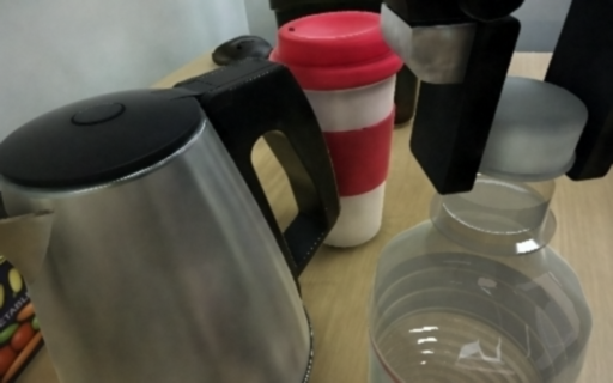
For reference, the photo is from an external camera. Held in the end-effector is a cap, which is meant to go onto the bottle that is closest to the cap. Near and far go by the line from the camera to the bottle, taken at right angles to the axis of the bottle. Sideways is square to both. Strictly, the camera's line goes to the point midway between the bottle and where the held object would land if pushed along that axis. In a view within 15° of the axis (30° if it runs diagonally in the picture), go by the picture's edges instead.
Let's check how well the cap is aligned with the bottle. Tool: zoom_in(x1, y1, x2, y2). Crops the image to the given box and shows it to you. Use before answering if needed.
zoom_in(360, 40, 610, 290)
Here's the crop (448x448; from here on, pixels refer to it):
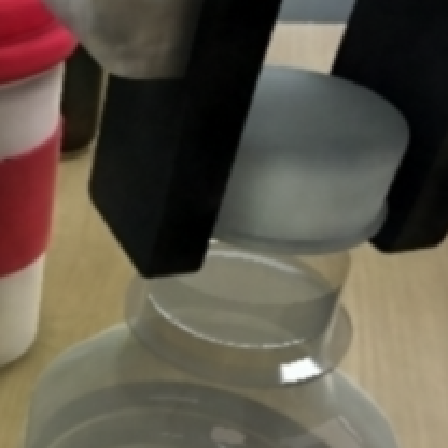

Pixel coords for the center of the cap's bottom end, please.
(258, 190)

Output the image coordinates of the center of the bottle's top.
(237, 289)

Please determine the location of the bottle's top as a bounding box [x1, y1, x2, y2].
[145, 240, 337, 349]

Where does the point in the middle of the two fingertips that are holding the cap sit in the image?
(253, 225)

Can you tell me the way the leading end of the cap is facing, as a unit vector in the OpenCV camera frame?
[0.02, 0.78, 0.63]

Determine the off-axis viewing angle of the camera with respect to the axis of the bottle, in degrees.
54.0°

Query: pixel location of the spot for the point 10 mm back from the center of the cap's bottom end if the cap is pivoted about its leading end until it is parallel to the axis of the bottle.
(273, 120)

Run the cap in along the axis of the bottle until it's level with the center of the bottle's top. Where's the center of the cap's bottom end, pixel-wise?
(238, 280)

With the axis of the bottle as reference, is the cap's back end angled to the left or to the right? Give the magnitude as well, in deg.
Right, 5.0°

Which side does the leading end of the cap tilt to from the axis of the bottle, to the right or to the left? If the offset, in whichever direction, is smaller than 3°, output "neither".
Left

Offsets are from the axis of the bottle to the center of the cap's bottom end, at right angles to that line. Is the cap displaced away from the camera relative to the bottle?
Yes

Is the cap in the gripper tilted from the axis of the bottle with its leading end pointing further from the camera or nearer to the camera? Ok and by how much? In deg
Further, 0.8°

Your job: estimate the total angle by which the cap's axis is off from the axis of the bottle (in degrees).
5.1°
